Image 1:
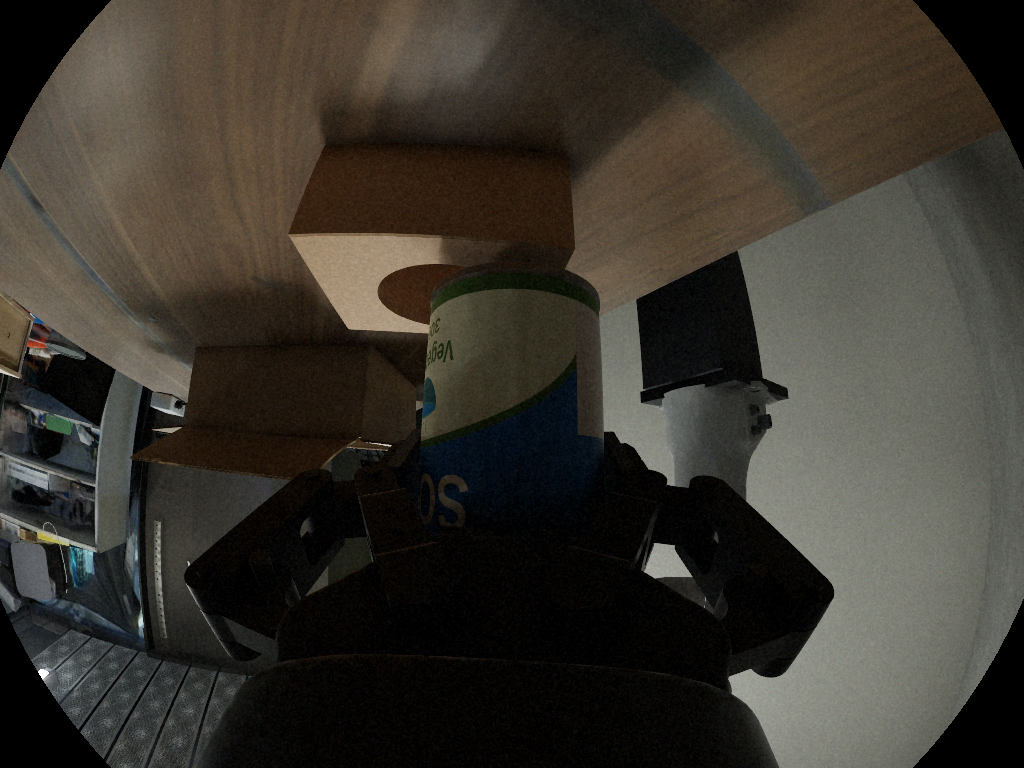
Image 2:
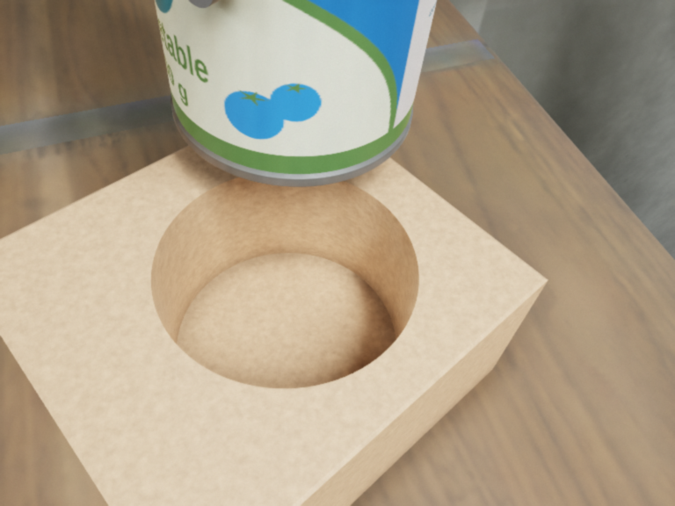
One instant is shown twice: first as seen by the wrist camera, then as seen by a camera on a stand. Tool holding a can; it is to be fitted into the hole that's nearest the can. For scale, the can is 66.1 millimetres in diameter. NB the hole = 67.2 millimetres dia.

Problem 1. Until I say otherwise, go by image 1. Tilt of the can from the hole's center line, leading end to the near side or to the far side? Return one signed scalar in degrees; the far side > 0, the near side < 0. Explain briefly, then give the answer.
If it were straight, the can would be seen about 64° from end-on
It's seen about 65° from end-on
Its tail end leans 65 - 64 = 1° to the far side, so its leading end points to the near side
Answer: -1
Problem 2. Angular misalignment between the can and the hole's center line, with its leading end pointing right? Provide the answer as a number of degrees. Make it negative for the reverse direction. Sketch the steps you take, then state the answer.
Leading end at (515, 305)
50 mm back along its center line: (512, 432)
If it were straight, that would be at (511, 432)
The difference has a component of 1.5 px right
At about 2.77 px/mm, that's 1.5 / 2.77 = 0.5 mm
Its tail end leans asin(0.5 / 50) = 1° that way, so its leading end points left
Answer: -1
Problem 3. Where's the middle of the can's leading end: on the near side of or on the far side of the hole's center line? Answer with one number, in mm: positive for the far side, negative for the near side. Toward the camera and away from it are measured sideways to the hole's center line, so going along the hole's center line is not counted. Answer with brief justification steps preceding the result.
Image 1: leading end at (515, 305), hole at (445, 300)
Image 2: leading end at (294, 100), hole at (287, 264)
Let g be the gap along the axis, d the offset away from image 1's camera, and s the offset to the right in image 1
s ≈ 30.3 mm
In image 1 it looks -1.2 mm out along the axis: 0.9 g + 0.44 d - 0.04 s = -1.2
In image 2 it looks 45.6 mm out along the axis: 0.59 g - 0.62 d + 0.52 s = 45.6
Solving: g = 16.1 mm, d = -32.8 mm
Answer: -32.8
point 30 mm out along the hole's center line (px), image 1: (440, 359)
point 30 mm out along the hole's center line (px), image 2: (286, 181)
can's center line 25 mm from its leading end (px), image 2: (296, 18)
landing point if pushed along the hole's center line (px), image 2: (293, 144)
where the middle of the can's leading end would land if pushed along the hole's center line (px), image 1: (516, 270)
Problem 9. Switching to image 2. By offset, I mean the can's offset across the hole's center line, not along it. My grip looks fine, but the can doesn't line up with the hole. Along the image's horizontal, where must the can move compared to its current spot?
To the left of it.
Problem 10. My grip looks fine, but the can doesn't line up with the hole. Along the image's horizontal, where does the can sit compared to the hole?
To the right of it.
